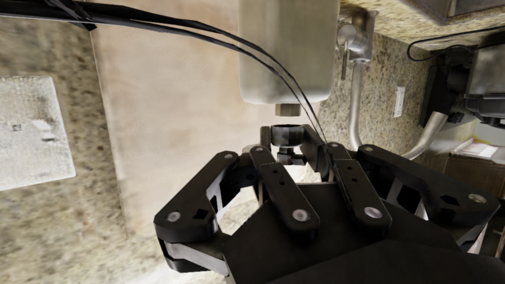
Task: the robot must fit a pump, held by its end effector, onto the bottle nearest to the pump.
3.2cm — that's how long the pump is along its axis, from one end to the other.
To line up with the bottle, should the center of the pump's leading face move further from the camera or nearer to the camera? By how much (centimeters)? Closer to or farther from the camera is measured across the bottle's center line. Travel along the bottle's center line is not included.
Hard to tell from this view: probably between 0.30 cm nearer and 2.70 cm further. I'd look again from closer, or from another side.

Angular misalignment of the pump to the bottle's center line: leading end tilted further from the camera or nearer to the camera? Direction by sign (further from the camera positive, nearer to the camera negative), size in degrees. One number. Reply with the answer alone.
2

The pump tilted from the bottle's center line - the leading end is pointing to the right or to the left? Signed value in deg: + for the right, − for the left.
0

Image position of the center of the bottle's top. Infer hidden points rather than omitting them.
[288, 115]

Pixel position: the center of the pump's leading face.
[287, 125]

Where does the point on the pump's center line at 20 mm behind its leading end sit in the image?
[286, 150]

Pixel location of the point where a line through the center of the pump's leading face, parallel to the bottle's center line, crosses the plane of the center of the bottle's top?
[287, 115]

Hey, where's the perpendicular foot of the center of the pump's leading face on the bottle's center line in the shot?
[287, 124]
